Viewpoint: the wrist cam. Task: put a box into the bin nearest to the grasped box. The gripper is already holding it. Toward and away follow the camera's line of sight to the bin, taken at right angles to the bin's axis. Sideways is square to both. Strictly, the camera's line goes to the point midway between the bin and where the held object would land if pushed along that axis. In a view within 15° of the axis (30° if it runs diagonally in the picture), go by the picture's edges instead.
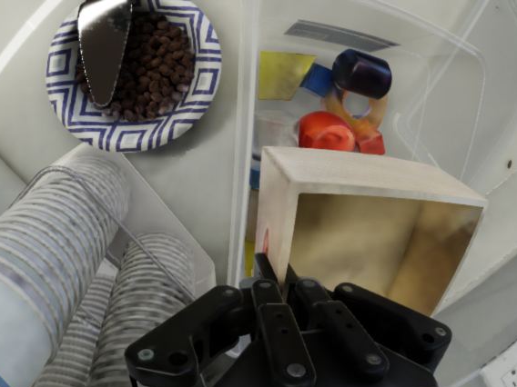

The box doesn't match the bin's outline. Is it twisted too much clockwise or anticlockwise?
anticlockwise
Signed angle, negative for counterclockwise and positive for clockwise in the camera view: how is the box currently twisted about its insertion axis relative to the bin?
-2°
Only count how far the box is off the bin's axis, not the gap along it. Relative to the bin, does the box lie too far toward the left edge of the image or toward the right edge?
It lies too far toward the left edge.
